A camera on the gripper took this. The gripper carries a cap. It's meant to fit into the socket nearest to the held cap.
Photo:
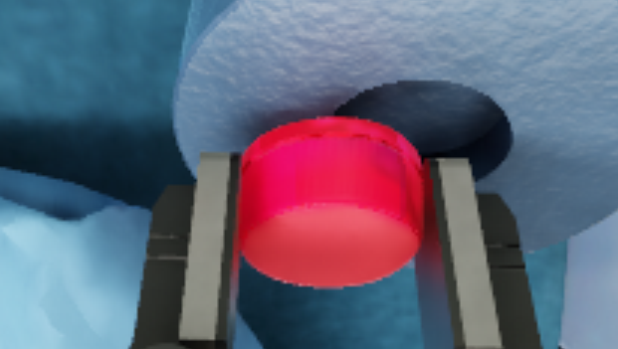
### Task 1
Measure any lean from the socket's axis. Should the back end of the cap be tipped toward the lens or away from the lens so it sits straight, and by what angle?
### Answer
Toward the lens, 5°

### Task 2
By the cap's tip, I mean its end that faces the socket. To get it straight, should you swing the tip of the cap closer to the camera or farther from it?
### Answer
farther

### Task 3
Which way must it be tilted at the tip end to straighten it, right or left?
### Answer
right

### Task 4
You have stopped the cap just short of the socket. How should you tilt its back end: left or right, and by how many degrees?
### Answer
Left, 3°
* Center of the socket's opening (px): (417, 141)
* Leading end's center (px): (330, 169)
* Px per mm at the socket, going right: 5.7
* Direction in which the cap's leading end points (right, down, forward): [0.03, -0.83, 0.56]
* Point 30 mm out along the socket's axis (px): (420, 288)
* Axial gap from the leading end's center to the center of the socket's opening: 0.0069 m
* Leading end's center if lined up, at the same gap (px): (418, 172)
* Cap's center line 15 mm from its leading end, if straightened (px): (326, 241)
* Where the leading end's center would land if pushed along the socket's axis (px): (332, 138)
